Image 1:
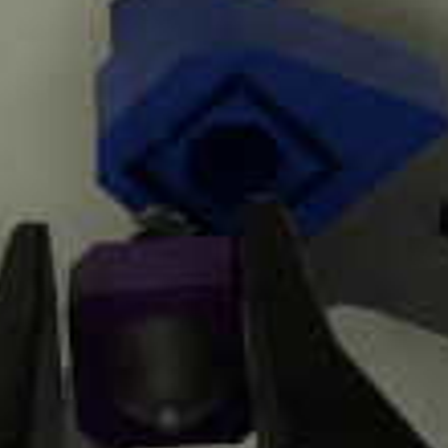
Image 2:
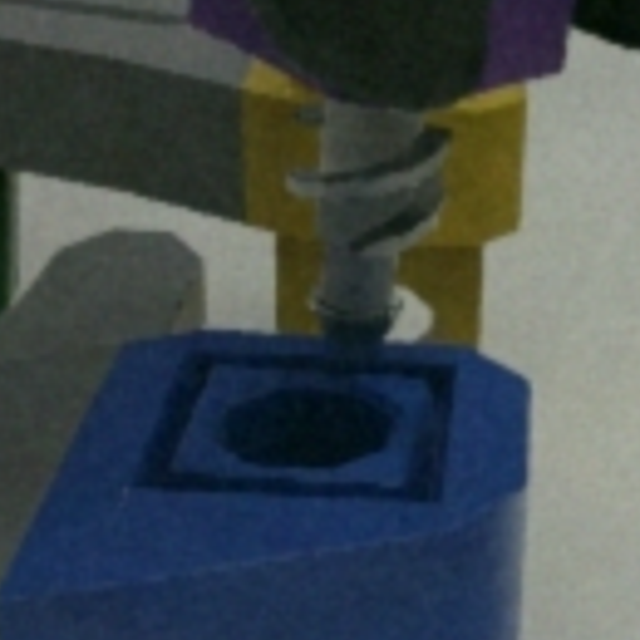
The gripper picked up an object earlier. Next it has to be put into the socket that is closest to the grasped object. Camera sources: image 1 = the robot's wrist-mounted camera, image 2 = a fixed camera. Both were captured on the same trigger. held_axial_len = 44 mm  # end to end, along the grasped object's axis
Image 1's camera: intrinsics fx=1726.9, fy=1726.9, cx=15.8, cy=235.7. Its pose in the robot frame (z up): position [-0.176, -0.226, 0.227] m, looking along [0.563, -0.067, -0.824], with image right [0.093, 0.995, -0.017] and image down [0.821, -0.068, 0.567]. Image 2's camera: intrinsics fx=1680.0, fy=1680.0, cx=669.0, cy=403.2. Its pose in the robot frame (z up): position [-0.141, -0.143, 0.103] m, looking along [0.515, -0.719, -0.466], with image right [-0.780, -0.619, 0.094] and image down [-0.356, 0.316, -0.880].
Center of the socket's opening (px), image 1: (234, 168)
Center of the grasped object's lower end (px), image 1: (159, 219)
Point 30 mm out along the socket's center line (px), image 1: (258, 313)
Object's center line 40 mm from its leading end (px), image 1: (169, 401)
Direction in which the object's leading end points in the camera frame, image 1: [0.04, -0.49, 0.87]
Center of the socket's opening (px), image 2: (304, 419)
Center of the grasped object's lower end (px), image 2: (353, 331)
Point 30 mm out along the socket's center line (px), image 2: (300, 1)
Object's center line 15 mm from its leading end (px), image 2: (370, 150)
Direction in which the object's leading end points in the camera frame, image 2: [-0.18, 0.85, 0.50]
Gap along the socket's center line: 1.7 mm
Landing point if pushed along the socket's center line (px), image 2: (353, 351)
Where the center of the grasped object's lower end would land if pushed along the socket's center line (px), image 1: (158, 211)

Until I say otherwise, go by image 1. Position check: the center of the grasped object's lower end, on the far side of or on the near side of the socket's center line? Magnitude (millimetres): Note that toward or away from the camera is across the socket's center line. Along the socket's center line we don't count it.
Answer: Far side, 5.0 mm

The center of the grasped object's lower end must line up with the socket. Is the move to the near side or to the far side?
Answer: Near side

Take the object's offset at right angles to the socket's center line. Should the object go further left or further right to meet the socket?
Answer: right

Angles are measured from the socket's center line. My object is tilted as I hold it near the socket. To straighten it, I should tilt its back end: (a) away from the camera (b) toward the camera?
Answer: a
